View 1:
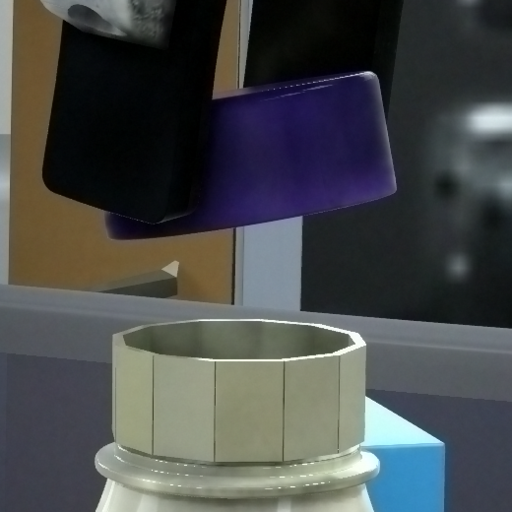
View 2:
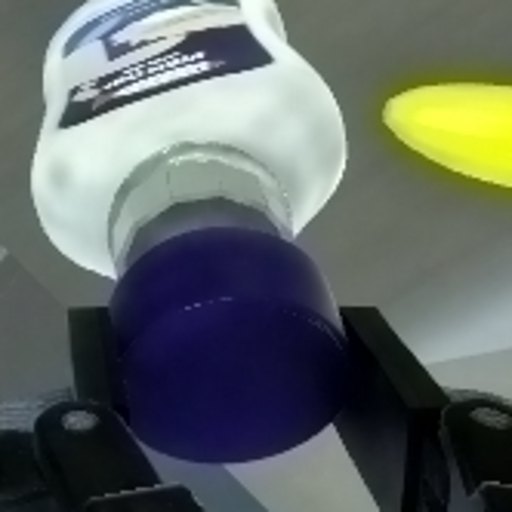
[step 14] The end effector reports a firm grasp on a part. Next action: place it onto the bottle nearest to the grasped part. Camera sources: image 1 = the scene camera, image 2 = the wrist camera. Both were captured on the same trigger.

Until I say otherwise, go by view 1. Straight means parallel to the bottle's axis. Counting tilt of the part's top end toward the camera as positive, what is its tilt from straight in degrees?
-4°
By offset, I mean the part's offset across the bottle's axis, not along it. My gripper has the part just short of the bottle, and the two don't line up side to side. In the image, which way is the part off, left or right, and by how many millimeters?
Right, 1.9 mm
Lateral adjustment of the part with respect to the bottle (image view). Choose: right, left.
Left
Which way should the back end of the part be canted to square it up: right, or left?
It should be canted right.
